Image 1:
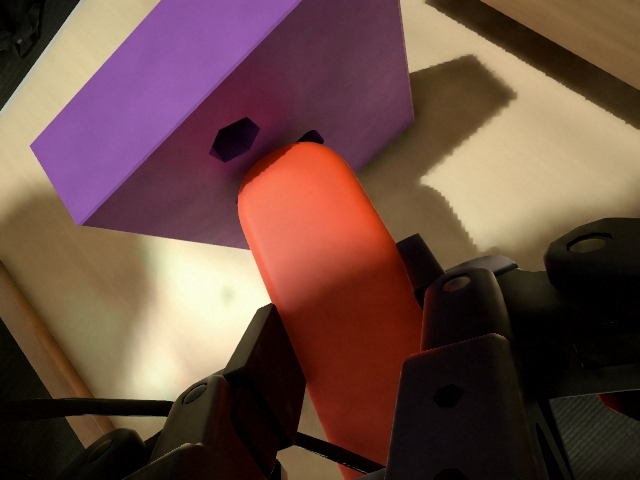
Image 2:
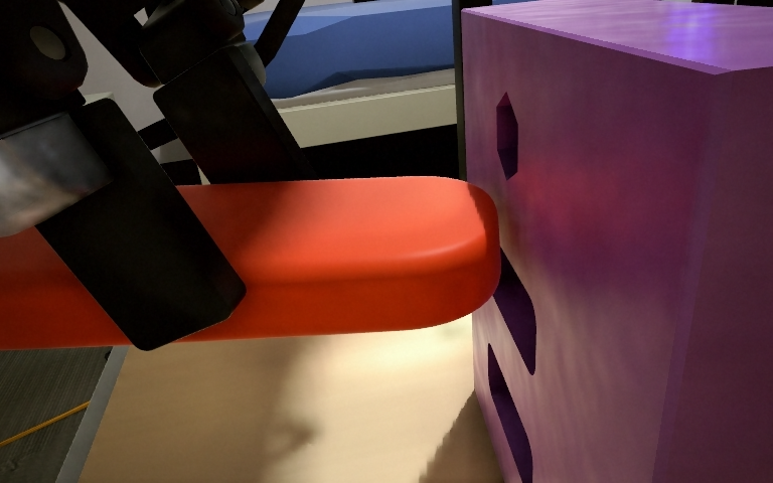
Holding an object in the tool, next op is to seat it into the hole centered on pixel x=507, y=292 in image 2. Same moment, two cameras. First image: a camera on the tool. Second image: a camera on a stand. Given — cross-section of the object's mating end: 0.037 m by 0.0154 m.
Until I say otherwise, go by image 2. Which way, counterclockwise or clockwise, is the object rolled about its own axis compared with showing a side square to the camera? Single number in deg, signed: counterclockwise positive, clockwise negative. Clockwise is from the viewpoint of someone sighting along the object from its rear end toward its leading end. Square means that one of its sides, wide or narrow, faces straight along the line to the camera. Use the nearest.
-30
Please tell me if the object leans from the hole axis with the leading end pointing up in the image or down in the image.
down
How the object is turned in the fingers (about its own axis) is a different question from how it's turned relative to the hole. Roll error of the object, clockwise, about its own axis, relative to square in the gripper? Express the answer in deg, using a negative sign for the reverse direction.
3
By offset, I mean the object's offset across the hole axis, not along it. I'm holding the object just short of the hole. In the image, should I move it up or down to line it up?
down
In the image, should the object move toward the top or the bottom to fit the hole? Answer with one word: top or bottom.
bottom
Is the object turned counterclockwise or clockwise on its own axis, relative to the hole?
clockwise
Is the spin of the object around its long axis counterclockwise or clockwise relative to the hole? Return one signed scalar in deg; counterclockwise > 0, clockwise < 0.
-4
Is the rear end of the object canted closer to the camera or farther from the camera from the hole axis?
farther
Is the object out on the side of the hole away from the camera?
No
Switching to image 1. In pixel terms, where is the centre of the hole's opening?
x=280, y=171
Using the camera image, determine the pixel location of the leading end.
x=276, y=157
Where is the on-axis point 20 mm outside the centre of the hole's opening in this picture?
x=314, y=213
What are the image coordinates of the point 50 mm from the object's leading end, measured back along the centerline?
x=347, y=299
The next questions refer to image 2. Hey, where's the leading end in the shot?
x=500, y=241
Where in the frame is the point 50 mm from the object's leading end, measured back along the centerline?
x=252, y=253
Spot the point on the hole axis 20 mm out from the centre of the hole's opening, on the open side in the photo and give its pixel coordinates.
x=410, y=304
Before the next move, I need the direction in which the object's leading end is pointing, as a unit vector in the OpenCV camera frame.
[0.98, -0.05, -0.19]
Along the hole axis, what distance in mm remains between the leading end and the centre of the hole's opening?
2.3 mm
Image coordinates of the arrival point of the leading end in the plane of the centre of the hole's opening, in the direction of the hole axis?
x=512, y=239
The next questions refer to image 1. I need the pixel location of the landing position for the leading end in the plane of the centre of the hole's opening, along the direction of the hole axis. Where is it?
x=272, y=152
